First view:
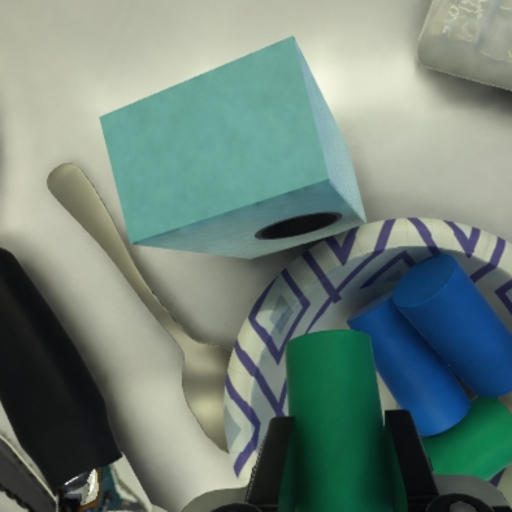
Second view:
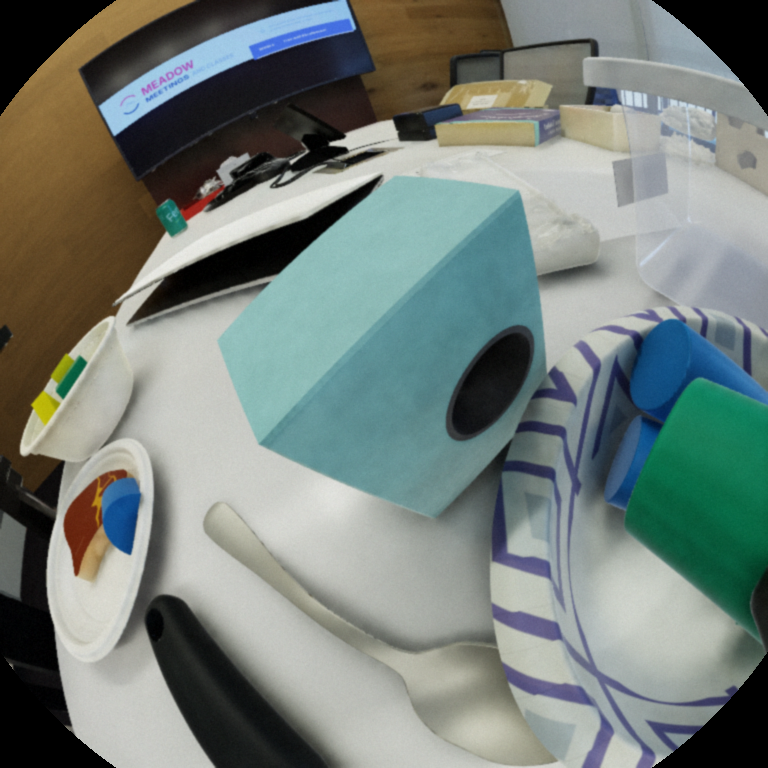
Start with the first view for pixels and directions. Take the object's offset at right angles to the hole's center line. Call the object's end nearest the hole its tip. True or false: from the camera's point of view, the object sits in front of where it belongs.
True

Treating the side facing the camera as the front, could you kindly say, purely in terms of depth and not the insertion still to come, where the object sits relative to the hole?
In front of it

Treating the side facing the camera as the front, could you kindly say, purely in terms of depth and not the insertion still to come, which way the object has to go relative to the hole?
Toward the back

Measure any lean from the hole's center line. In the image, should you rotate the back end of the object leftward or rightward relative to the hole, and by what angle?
Rightward, 8°

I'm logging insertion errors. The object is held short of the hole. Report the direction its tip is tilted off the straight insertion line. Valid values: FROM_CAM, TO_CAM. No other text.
FROM_CAM

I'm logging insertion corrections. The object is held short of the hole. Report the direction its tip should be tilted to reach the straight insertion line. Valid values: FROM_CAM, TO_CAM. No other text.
TO_CAM

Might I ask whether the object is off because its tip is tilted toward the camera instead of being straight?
No
